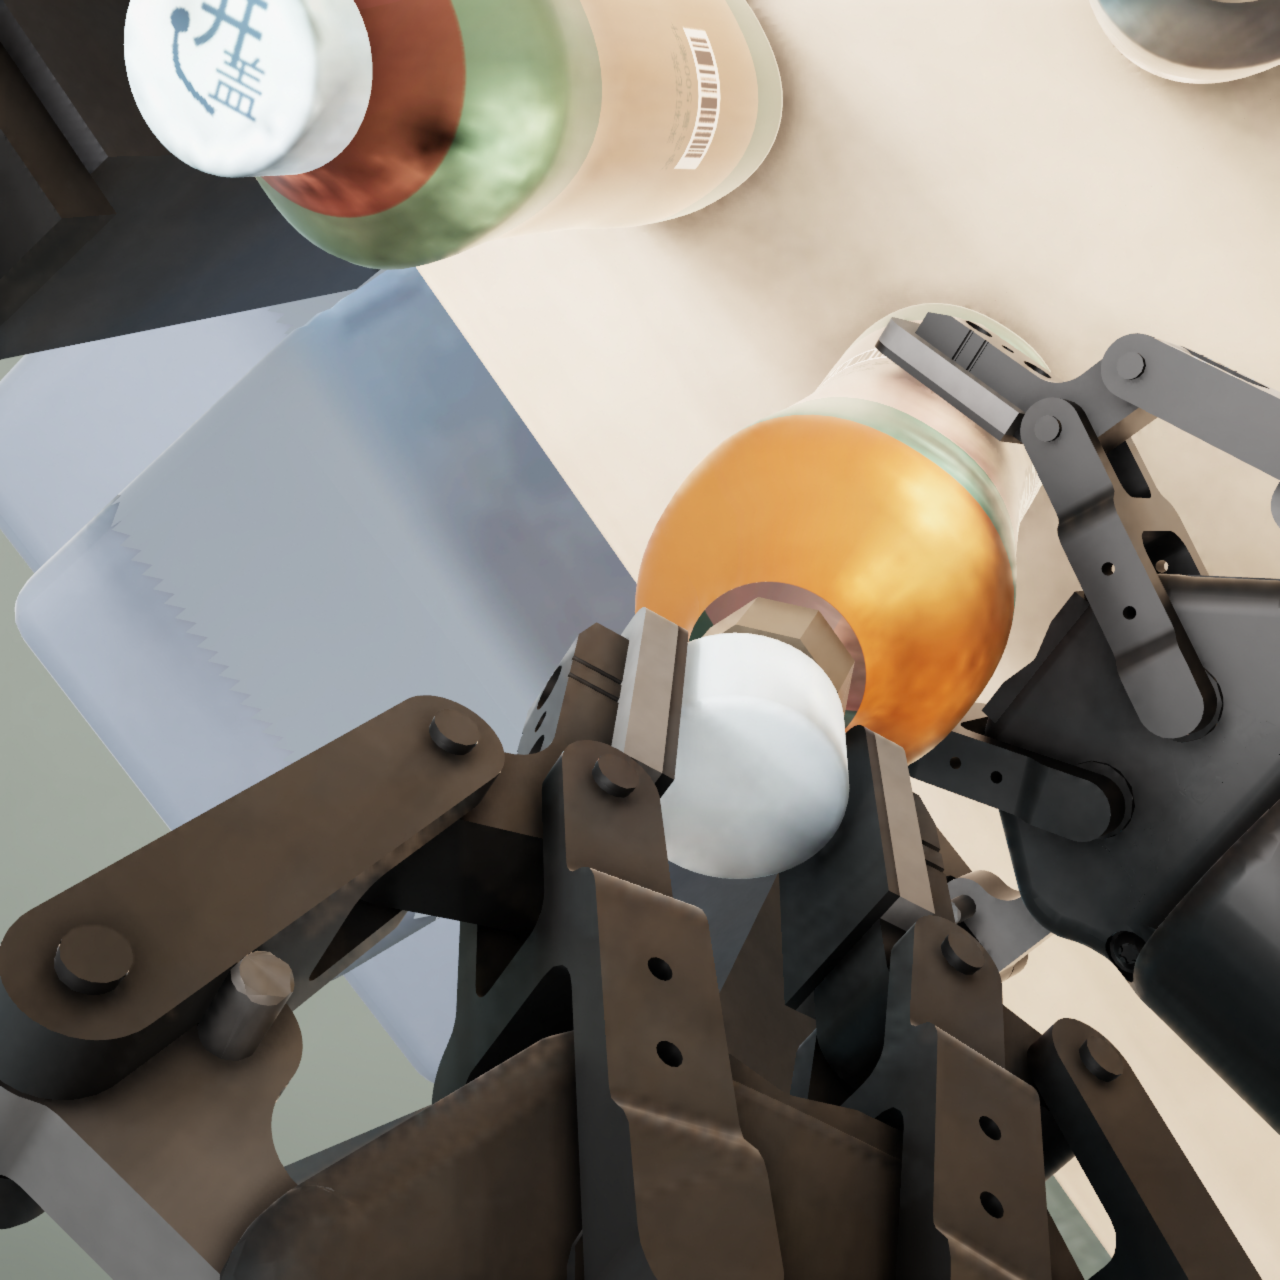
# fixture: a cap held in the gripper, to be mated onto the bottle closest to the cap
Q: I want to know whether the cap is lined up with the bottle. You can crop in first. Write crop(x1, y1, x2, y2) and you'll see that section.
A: crop(590, 550, 970, 930)
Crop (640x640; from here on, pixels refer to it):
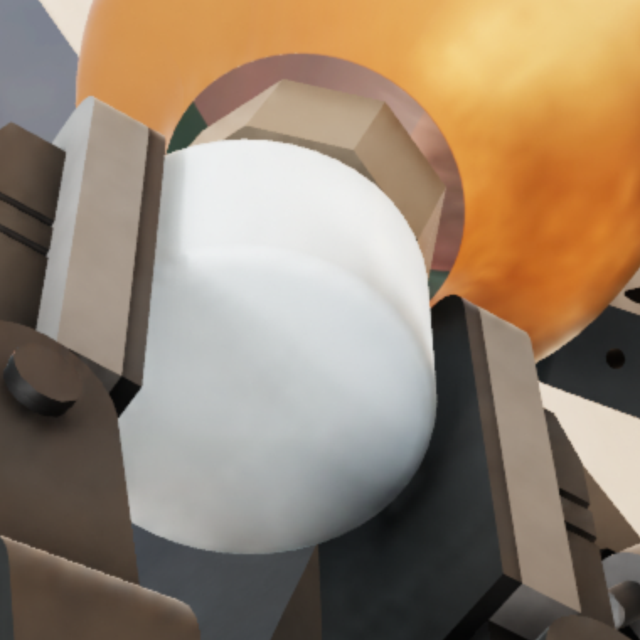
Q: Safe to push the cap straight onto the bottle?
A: No. Swing the cap's back end 14° left and 11° up in the image, pivoting on its leading end. Move the cap 1 mm right. Then slide it straight on.
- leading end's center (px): (247, 286)
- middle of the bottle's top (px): (278, 259)
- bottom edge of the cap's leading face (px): (244, 428)
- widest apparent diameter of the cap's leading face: 357 px
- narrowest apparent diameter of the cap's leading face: 293 px
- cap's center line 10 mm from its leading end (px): (245, 358)
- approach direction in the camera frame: [0.32, -0.33, 0.89]
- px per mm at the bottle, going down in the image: 10.8
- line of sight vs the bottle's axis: 26°
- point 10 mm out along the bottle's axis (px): (248, 304)
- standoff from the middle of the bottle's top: 7 mm
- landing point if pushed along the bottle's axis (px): (267, 257)
